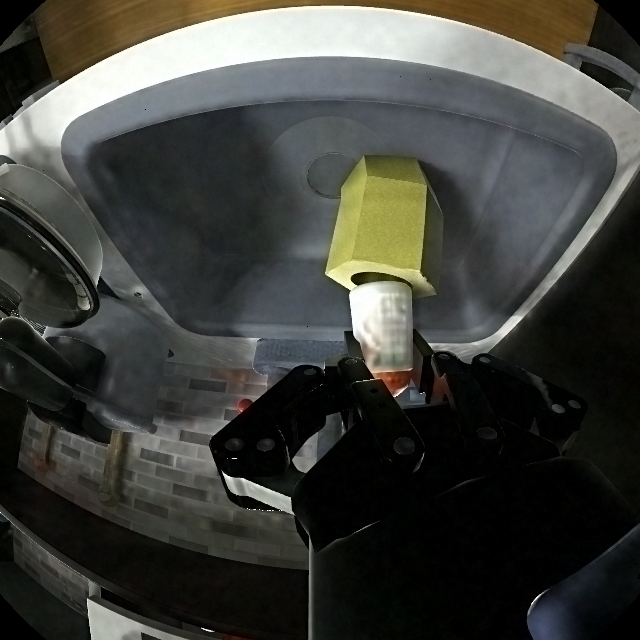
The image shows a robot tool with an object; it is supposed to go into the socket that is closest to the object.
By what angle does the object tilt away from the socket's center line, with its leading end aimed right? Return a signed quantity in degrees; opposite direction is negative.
-14

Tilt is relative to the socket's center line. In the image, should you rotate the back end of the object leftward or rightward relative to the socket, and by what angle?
Leftward, 14°

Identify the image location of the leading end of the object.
(380,288)

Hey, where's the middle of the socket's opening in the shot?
(381,284)

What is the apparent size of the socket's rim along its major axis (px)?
64 px

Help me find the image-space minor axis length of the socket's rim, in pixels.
20 px

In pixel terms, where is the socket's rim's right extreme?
(413,289)

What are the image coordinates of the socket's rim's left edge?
(350,278)

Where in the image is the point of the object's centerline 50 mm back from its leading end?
(385,378)

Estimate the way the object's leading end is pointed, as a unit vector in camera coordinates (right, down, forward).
[-0.03, -0.98, 0.17]

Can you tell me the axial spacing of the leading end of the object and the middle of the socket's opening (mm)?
3.8 mm

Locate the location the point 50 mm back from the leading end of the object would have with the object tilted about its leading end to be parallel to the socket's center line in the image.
(363,377)

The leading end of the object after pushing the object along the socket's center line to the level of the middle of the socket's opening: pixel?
(381,282)
